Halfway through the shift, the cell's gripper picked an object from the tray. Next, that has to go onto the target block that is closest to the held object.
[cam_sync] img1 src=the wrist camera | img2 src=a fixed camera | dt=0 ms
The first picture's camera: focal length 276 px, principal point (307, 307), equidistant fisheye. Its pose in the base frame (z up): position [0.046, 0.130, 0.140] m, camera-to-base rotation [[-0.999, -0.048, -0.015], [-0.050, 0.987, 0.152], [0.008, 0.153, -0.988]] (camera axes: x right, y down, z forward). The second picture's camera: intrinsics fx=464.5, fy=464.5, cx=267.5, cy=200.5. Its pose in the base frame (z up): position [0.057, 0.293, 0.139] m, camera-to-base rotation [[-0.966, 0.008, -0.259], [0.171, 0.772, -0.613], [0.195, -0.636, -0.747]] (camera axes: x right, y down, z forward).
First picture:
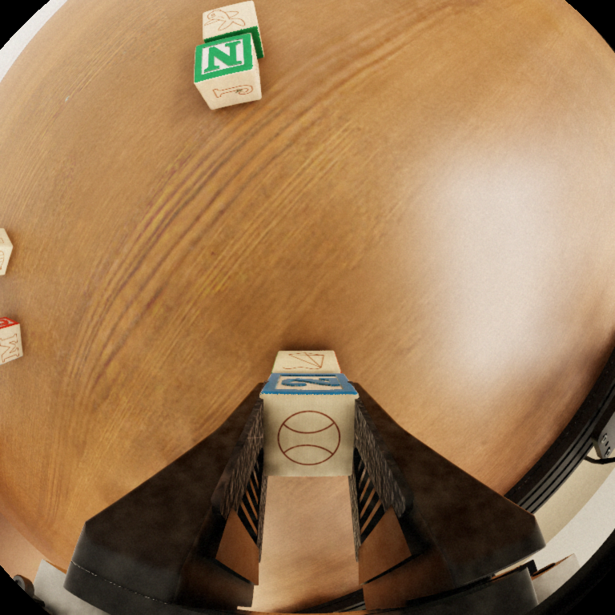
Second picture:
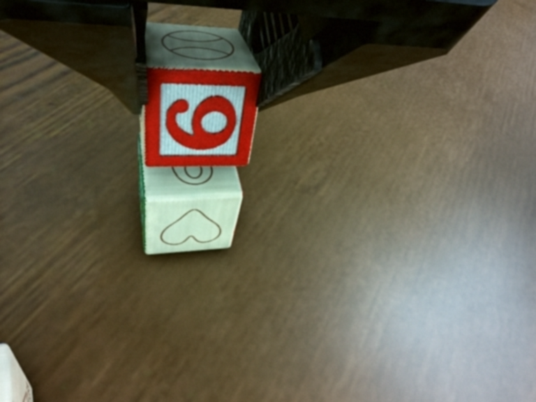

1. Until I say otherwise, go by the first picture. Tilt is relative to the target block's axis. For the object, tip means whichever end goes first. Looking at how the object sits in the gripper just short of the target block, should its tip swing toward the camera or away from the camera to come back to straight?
Its tip should swing 10.4° toward the camera.
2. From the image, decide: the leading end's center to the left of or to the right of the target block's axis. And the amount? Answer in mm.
0 mm
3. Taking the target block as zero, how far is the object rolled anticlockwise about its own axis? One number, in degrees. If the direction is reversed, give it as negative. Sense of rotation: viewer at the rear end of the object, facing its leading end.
-1.1
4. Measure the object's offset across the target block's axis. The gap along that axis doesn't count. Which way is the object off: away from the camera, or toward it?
toward
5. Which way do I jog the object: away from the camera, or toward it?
away
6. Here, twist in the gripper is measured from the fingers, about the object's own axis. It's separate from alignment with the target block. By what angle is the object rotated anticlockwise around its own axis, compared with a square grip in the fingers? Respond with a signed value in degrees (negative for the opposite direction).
-0.2
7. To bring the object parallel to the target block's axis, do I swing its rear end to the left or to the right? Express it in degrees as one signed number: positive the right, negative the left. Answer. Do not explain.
-0.6
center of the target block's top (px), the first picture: (306, 403)
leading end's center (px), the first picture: (307, 407)
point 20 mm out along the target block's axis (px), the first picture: (306, 428)
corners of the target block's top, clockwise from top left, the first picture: (270, 371), (342, 371), (339, 430), (274, 430)
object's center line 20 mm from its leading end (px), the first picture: (308, 426)
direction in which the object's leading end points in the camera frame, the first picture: [-0.02, 0.03, 1.00]
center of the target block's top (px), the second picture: (189, 160)
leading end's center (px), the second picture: (191, 139)
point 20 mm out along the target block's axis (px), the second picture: (194, 111)
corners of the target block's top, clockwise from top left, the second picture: (137, 128), (227, 128), (244, 194), (143, 199)
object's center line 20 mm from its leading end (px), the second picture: (195, 79)
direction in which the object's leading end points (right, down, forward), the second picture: [-0.16, 0.77, 0.62]
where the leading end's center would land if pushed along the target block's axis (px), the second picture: (190, 156)
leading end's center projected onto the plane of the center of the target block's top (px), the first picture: (307, 399)
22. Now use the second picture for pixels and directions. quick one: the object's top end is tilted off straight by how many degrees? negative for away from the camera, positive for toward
-10.3°
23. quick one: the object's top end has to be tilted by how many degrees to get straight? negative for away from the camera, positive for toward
+10.3°
